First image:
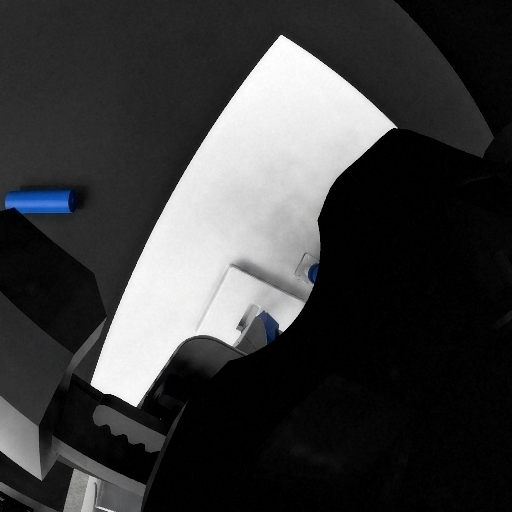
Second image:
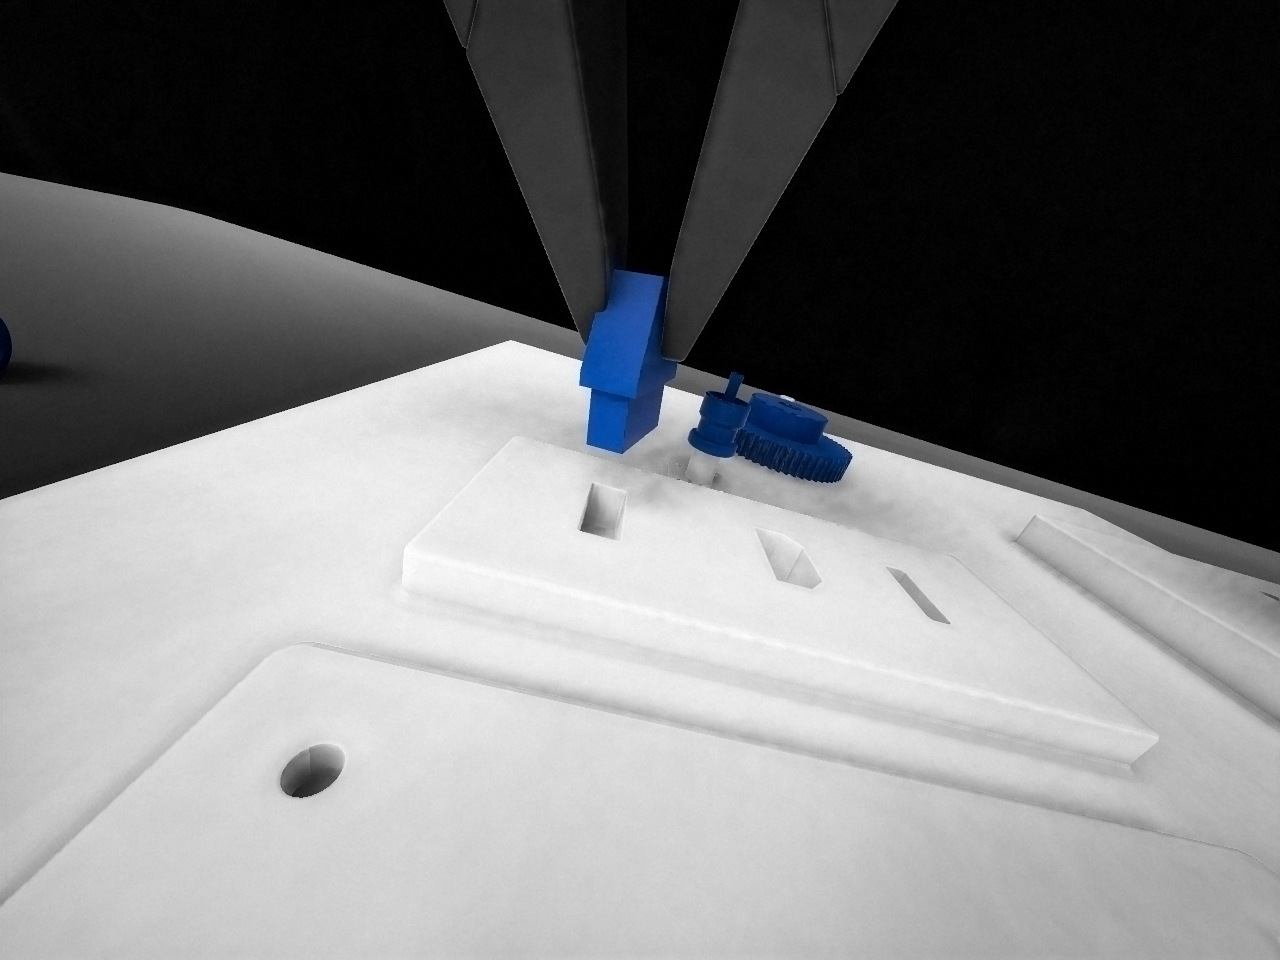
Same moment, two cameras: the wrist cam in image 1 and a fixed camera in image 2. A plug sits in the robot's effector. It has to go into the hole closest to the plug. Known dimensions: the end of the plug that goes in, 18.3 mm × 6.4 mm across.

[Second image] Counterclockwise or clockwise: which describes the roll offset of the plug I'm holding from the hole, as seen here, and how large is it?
Clockwise, 18°.
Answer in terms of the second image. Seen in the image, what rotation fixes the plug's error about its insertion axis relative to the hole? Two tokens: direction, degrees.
anticlockwise 18
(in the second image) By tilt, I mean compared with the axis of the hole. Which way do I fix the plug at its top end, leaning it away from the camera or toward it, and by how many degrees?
Away from the camera, 2°
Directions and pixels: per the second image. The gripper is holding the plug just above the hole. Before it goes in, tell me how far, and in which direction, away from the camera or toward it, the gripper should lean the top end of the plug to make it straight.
2 degrees, away from the camera
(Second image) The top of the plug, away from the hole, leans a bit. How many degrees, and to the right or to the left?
8° to the left
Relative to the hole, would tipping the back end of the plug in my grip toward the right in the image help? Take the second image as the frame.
Yes
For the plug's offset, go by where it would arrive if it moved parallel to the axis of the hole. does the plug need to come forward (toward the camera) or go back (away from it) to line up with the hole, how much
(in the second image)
forward, 2.1 mm
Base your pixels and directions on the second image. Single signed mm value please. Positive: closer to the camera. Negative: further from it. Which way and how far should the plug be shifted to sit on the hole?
2.1
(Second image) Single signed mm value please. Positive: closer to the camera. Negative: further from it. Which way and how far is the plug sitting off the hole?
-2.1
